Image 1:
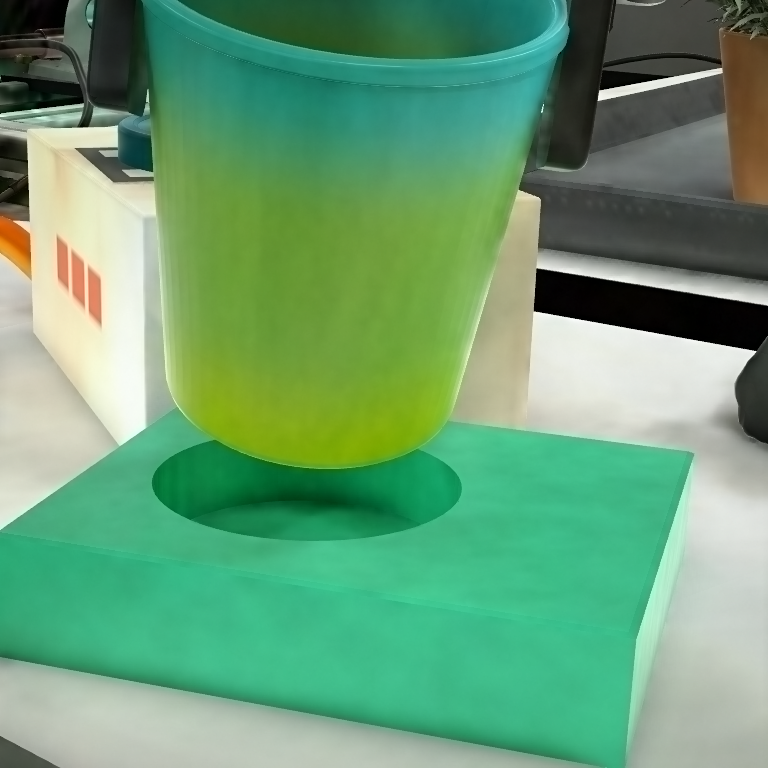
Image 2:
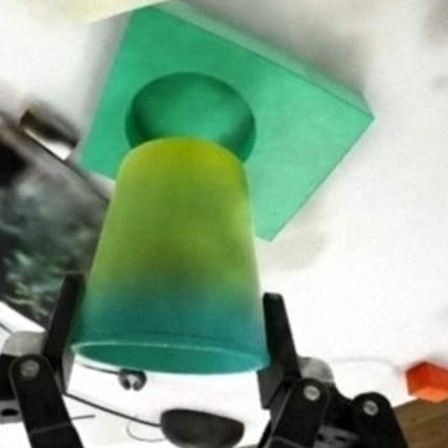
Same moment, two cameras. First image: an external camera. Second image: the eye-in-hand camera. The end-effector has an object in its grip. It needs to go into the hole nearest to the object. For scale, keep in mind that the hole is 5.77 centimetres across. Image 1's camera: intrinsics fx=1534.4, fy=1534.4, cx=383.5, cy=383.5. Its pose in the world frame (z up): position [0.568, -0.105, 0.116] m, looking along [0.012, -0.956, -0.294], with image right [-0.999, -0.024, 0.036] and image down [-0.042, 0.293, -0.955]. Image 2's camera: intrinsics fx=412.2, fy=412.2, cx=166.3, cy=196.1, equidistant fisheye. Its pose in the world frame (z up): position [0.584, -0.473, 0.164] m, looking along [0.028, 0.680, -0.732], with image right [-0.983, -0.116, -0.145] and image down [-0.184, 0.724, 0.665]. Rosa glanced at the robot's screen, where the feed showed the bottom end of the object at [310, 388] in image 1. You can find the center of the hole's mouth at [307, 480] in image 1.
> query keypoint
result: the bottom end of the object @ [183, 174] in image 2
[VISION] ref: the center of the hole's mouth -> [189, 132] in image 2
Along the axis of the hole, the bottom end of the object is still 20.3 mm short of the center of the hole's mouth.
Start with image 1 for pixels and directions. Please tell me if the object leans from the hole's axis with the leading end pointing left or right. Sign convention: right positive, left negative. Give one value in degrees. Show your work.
Leading end at [310, 388]
50 mm back along its center line: [339, 131]
If it were straight, that would be at [317, 106]
The difference has a component of 22.3 px right
At about 6.06 px/mm, that's 22.3 / 6.06 = 3.7 mm
Its tail end leans asin(3.7 / 50) = 4° that way, so its leading end points left
So: -4

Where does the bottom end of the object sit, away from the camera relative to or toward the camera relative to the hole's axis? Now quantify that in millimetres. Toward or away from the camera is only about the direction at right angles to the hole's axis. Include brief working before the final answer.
Image 1: leading end at [310, 388], hole at [307, 480]
Image 2: leading end at [183, 174], hole at [189, 132]
Let g be the gap along the axis, d the offset away from image 1's camera, and s the offset to the right in image 1
s ≈ 0.2 mm
In image 1 it looks 16.4 mm out along the axis: 0.94 g + 0.35 d = 16.4
In image 2 it looks 17.3 mm out along the axis: 0.55 g - 0.83 d - 0.06 s = 17.3
Solving: g = 20.2 mm, d = -7.5 mm
So: 7.5 mm toward

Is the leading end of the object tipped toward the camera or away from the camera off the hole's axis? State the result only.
away

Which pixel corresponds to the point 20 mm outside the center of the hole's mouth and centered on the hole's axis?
[310, 378]

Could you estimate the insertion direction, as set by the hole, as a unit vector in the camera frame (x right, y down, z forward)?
[-0.04, 0.96, 0.29]

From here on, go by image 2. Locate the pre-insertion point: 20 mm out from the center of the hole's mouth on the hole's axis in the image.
[184, 159]

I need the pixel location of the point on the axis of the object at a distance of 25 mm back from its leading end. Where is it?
[179, 229]

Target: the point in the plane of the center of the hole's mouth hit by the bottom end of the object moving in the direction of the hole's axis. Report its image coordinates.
[188, 146]

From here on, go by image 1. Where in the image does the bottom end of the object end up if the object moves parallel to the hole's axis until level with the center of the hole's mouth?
[308, 494]
